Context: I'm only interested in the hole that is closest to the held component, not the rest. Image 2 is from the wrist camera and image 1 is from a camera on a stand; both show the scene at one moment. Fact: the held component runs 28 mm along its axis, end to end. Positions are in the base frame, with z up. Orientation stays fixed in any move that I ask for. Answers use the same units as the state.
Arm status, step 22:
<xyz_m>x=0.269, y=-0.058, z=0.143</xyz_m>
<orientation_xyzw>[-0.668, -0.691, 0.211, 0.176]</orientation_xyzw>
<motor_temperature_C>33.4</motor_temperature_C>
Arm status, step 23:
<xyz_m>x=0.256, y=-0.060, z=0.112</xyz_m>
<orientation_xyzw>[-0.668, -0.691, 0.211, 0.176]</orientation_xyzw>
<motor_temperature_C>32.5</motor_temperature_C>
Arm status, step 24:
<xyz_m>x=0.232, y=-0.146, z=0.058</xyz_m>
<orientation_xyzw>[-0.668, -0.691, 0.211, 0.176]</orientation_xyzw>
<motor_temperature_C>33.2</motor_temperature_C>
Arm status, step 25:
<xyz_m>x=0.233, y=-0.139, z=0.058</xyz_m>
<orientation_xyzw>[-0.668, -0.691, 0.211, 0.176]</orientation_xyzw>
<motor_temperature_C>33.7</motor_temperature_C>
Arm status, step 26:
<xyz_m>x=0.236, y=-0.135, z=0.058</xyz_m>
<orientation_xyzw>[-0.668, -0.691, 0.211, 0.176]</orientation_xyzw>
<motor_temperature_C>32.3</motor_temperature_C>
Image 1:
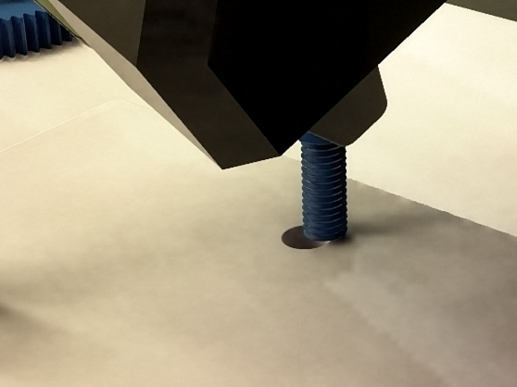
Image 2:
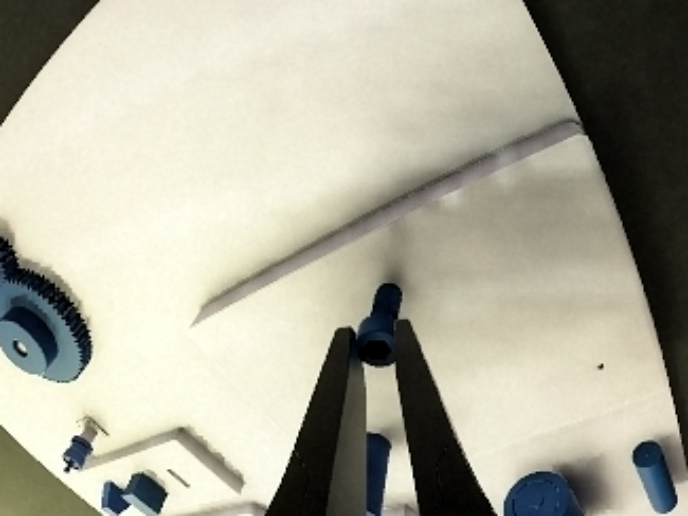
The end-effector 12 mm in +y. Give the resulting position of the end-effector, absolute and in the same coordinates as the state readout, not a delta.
x=0.236, y=-0.123, z=0.058
